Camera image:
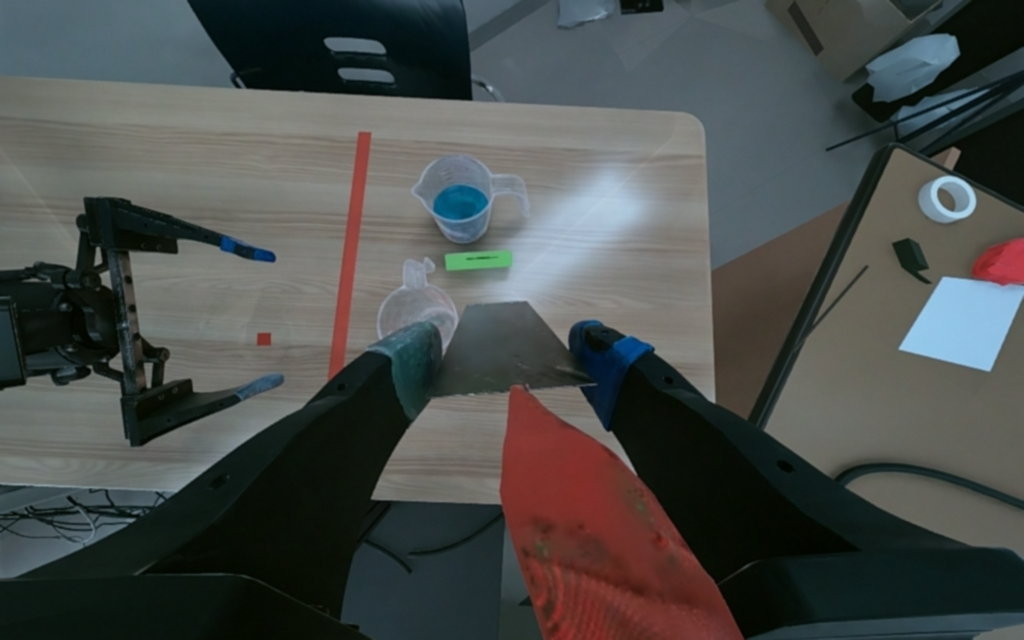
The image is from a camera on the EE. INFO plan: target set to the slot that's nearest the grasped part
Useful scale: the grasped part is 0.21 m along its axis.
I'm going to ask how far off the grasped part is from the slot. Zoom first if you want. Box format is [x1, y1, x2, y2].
[340, 220, 600, 480]
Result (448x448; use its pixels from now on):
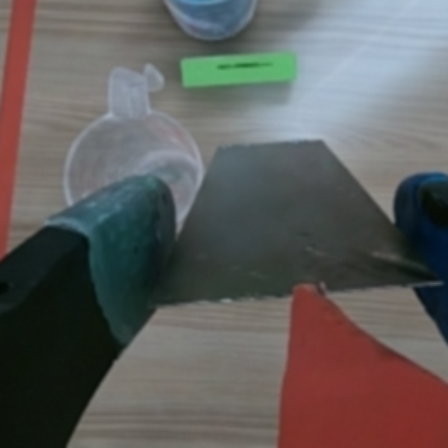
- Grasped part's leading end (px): (269, 143)
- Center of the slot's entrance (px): (245, 65)
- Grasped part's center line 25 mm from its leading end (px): (273, 152)
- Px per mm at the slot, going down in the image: 1.3
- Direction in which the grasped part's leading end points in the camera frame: [-0.10, -0.19, 0.98]
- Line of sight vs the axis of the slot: 4.7 degrees
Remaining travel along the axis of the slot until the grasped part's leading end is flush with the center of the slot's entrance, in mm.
Unclear when looking along the axis: about 180 to 225 mm. A side view would settle it.
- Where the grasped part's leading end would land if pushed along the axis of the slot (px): (253, 84)
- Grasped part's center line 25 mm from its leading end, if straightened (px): (273, 158)
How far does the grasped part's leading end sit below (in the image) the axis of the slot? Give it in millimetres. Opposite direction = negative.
14.8
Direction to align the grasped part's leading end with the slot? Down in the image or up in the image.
Up
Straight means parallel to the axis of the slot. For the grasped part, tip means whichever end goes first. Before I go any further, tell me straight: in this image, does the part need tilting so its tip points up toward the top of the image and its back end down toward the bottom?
Yes
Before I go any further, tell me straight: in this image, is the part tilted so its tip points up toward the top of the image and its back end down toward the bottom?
No
